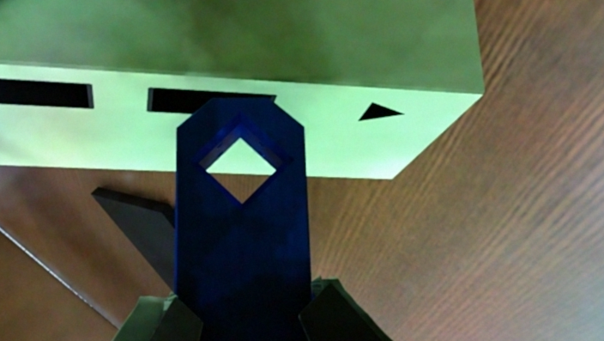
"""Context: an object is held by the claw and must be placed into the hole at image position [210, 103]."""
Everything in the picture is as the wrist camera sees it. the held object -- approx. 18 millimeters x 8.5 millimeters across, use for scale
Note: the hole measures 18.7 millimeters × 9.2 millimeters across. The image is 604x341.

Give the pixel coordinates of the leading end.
(240, 107)
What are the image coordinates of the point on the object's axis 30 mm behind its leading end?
(243, 314)
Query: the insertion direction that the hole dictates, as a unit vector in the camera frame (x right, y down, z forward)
[-0.03, -0.94, 0.33]
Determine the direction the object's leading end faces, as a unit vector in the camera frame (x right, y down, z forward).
[-0.04, -0.95, 0.31]
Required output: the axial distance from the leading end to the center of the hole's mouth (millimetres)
5 mm
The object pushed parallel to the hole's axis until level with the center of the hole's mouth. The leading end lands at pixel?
(239, 73)
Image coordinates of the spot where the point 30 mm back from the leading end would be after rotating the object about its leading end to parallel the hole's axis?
(241, 314)
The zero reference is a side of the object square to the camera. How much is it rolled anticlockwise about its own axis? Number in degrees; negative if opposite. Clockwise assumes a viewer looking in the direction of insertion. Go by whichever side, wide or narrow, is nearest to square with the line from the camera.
-1
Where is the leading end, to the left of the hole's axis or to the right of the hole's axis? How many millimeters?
right, 5 mm
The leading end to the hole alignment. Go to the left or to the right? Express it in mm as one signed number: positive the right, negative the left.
-5
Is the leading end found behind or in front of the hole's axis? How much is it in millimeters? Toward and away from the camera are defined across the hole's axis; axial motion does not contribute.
in front, 11 mm
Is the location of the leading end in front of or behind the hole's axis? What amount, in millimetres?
in front, 11 mm
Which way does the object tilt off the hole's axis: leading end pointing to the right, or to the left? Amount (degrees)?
left, 1°
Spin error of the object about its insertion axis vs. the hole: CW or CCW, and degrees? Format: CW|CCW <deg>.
CCW 8
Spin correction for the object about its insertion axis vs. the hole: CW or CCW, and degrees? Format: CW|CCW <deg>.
CW 8
